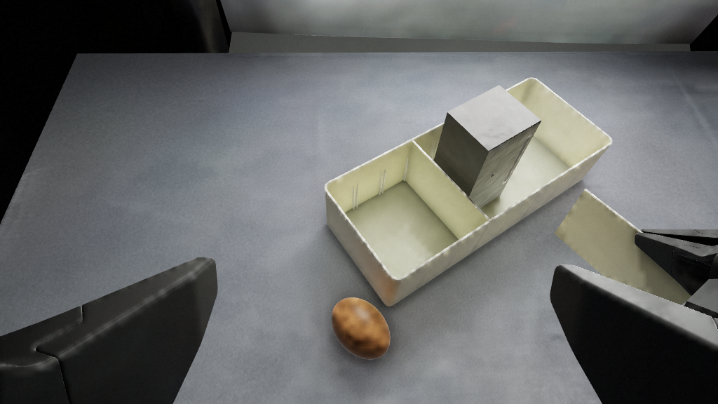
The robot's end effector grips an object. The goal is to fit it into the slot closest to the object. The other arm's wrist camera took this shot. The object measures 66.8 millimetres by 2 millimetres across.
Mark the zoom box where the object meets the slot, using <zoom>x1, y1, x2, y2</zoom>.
<zoom>478, 90, 718, 330</zoom>
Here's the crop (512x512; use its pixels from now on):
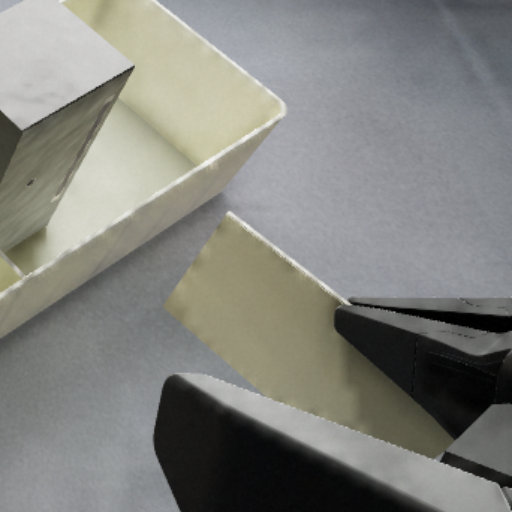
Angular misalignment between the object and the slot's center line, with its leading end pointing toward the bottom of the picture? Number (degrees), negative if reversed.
3.5
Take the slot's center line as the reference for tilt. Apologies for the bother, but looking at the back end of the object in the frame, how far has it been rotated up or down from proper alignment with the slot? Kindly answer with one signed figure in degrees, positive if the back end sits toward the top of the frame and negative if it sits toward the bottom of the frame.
+3.5°
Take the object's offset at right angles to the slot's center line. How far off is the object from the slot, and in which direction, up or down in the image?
1.5 mm down
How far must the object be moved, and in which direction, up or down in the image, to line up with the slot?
1.5 mm up
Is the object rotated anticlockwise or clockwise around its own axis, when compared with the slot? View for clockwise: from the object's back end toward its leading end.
Clockwise
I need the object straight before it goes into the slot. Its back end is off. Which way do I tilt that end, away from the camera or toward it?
Away from the camera.
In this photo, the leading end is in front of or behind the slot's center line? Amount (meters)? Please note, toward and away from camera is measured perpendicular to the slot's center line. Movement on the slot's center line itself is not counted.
Can't tell exactly from this view: probably between 0.0010 m behind and 0.0120 m behind. A closer look or another angle would help.
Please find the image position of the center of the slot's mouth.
(80, 152)
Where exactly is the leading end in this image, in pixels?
(193, 261)
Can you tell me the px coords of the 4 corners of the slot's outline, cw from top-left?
(103, 104), (111, 100), (60, 193), (53, 197)
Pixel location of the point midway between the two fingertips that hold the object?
(339, 316)
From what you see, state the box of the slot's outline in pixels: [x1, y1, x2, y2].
[53, 100, 111, 197]
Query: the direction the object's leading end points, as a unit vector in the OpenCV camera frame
[-0.57, -0.65, 0.50]
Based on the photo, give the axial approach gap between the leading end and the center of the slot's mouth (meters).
0.0684 m
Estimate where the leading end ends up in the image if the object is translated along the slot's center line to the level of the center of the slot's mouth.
(81, 157)
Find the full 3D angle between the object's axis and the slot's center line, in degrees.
4.7 deg
